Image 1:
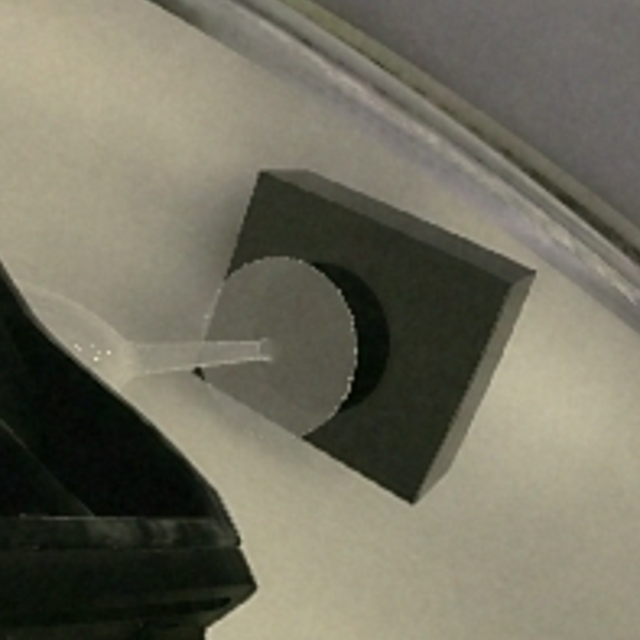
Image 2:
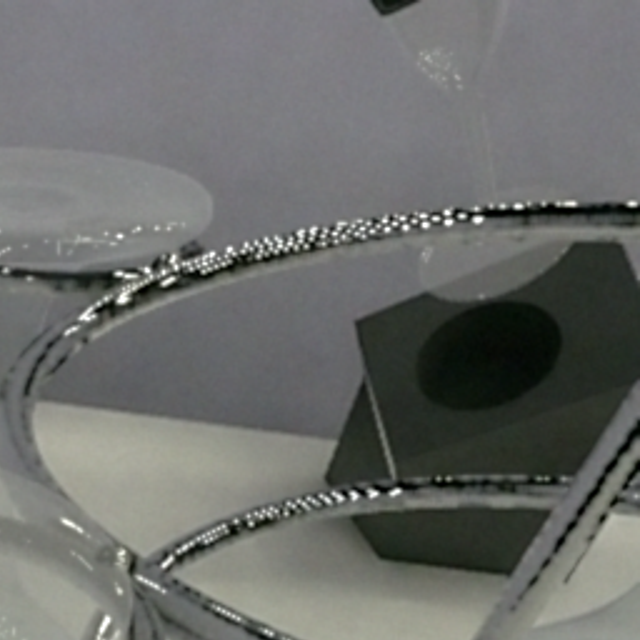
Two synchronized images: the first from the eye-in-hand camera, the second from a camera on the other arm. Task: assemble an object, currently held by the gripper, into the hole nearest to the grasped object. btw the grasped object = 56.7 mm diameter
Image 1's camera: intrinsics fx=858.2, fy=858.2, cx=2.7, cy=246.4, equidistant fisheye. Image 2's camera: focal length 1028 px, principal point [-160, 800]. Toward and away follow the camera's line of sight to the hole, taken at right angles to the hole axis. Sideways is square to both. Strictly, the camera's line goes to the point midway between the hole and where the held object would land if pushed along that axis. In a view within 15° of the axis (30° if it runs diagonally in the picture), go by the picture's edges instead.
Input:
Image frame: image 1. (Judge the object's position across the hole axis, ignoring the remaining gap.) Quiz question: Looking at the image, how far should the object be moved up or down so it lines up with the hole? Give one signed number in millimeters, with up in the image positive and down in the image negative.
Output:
-2.0 mm
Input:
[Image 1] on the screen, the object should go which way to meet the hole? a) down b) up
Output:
a
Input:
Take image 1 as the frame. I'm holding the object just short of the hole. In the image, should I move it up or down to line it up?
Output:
down
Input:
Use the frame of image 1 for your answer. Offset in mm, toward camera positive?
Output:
12.5 mm
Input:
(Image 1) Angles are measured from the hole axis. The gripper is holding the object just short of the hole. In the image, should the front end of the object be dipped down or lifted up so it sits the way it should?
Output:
up
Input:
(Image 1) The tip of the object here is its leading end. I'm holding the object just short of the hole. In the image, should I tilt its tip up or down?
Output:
Up
